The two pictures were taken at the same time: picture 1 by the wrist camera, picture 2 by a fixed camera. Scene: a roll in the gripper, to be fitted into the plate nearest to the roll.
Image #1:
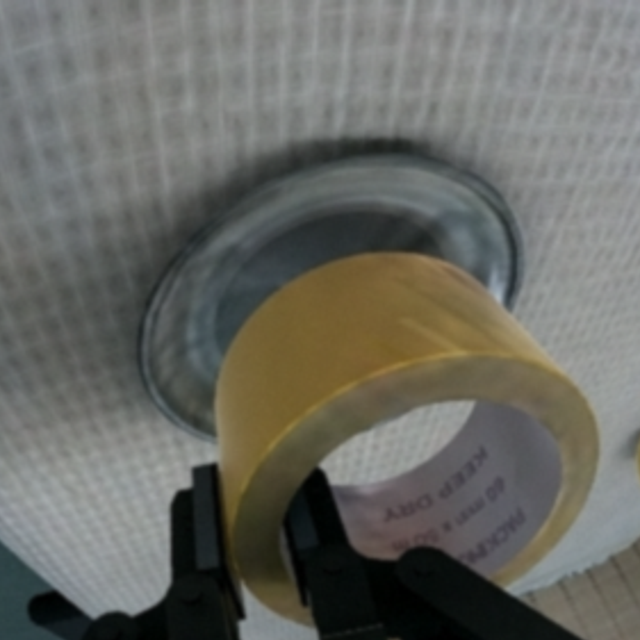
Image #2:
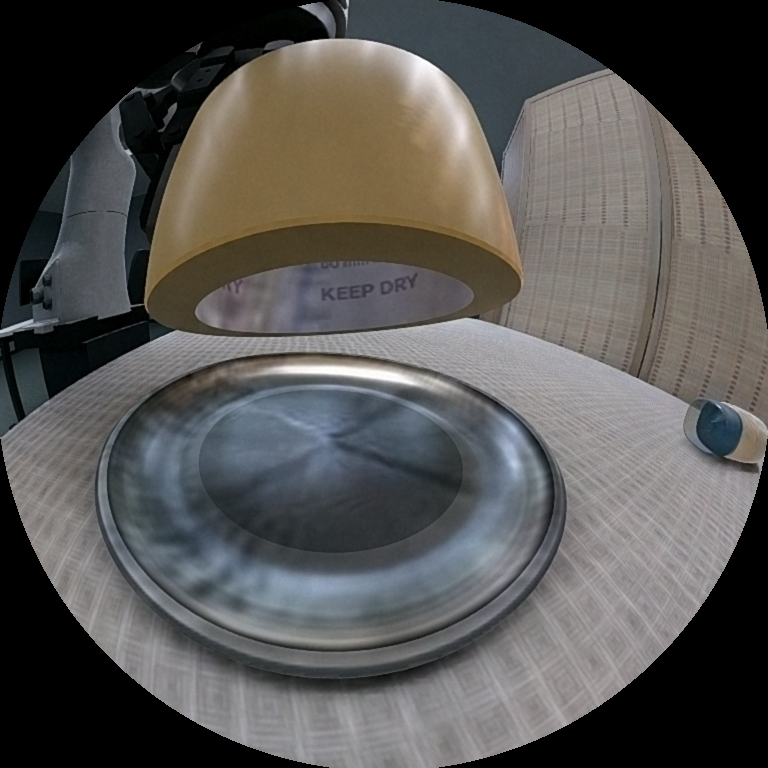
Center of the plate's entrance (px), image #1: (345, 334)
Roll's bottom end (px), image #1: (372, 398)
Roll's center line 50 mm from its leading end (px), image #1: (423, 513)
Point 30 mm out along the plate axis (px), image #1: (376, 402)
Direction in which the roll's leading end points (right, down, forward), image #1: [-0.26, -0.62, 0.74]
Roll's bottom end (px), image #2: (335, 313)
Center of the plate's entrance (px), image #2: (332, 408)
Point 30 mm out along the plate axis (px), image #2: (339, 308)
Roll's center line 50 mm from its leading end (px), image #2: (332, 172)
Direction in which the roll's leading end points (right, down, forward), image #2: [0.07, 1.00, 0.07]
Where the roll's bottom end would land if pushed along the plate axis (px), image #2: (329, 406)
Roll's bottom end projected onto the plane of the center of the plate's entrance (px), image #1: (342, 333)
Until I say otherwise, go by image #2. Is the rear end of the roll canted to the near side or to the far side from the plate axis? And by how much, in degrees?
Far side, 18 degrees
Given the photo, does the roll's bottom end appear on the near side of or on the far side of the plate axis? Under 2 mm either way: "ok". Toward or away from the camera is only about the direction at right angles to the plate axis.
ok
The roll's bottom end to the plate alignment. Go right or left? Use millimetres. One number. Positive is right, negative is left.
1.2
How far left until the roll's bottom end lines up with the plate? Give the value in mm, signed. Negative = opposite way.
-1.2
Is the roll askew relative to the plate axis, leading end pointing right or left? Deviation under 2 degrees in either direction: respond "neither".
Right
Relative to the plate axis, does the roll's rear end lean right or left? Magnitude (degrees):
Left, 8 degrees
